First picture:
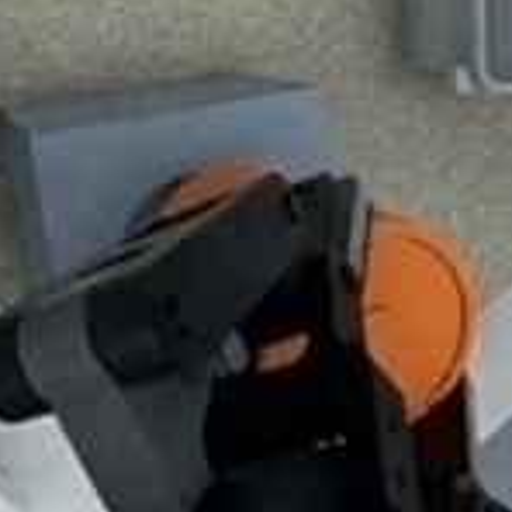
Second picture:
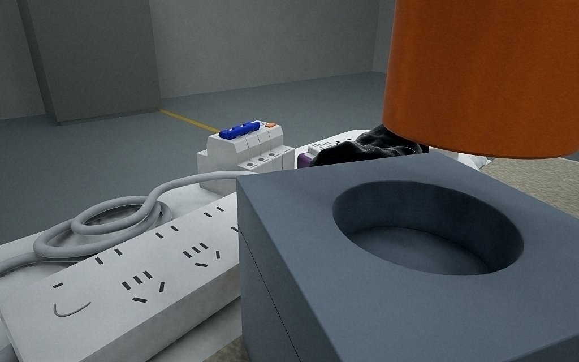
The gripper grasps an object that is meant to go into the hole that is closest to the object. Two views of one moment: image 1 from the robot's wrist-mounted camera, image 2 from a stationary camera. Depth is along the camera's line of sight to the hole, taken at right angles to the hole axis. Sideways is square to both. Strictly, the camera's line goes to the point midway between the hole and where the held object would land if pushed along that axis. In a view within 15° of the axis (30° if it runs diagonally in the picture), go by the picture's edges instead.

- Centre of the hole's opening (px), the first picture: (204, 258)
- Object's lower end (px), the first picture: (237, 247)
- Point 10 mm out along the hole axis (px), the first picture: (215, 267)
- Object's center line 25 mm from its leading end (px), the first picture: (272, 269)
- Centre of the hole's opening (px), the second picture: (421, 217)
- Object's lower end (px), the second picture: (472, 129)
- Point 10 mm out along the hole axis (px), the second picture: (427, 186)
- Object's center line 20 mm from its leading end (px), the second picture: (490, 50)
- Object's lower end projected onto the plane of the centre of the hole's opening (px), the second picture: (451, 214)
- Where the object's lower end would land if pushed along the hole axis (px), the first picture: (204, 226)
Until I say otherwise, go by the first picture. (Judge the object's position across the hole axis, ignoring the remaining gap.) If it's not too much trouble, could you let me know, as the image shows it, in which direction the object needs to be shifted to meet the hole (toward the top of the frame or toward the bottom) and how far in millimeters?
Toward the bottom of the frame, 10 mm
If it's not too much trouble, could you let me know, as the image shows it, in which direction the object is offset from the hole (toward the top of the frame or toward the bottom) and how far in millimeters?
Toward the top of the frame, 10 mm
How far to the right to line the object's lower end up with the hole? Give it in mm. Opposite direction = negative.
0
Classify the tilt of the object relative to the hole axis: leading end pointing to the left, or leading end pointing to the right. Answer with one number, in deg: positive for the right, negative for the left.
1
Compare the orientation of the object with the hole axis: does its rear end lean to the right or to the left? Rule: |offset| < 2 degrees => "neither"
neither
